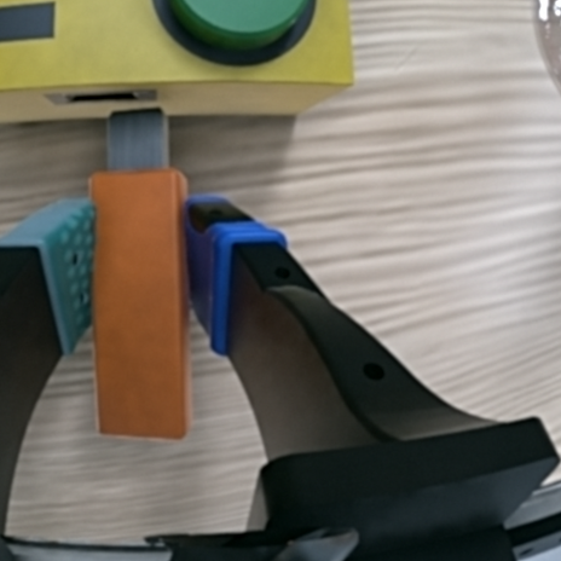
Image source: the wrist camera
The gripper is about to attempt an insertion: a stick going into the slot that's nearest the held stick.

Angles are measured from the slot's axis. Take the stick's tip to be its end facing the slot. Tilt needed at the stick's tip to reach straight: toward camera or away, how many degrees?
Toward, 7.2°
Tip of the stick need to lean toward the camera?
Yes
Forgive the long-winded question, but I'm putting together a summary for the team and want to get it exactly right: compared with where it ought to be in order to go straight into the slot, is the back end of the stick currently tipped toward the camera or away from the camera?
Toward
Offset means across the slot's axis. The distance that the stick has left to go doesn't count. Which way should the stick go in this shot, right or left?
It should go left.
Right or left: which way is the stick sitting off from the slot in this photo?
right
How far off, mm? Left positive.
-7.8 mm
